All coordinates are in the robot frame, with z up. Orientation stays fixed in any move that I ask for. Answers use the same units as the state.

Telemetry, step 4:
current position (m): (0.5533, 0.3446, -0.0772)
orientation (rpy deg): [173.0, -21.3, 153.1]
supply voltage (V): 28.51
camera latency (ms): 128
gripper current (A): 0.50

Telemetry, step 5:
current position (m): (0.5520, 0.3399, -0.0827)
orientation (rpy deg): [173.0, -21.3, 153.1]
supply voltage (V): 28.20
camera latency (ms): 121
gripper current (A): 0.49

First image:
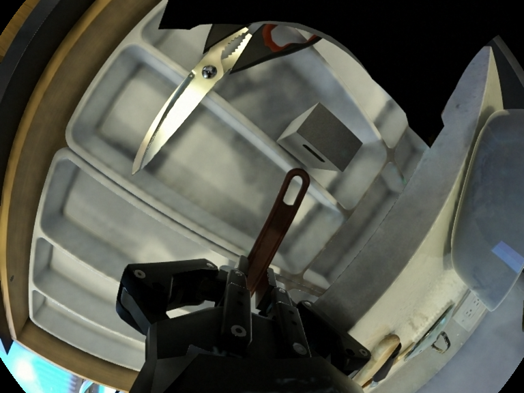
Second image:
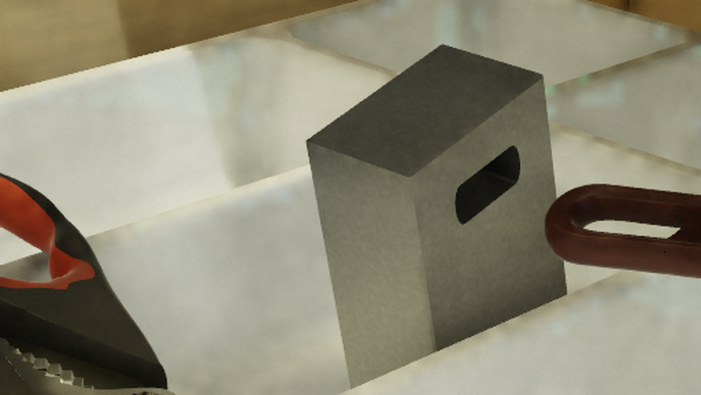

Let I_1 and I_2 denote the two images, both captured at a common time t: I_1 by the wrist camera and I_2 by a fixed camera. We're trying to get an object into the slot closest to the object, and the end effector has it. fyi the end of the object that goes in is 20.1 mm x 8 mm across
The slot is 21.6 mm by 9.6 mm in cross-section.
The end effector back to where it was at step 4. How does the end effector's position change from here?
(0.0013, 0.0047, 0.0055)
